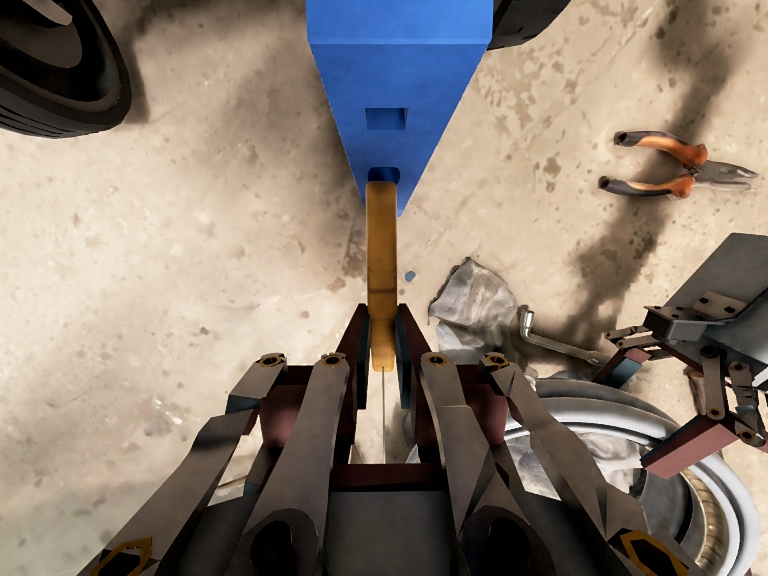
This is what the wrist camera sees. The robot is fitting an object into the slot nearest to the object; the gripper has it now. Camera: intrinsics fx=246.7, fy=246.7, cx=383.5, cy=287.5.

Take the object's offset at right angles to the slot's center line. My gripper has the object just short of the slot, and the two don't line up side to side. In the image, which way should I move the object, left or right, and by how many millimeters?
Right, 2 mm

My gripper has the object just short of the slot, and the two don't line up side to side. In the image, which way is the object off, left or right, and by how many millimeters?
Left, 2 mm

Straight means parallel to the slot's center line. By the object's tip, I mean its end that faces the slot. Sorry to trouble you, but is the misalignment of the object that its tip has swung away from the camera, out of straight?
Yes

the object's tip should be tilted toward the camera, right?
yes

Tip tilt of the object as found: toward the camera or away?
As found, the tip is tilted 5.5° away from the camera.

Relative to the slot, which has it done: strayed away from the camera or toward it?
toward

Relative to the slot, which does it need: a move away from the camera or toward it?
away
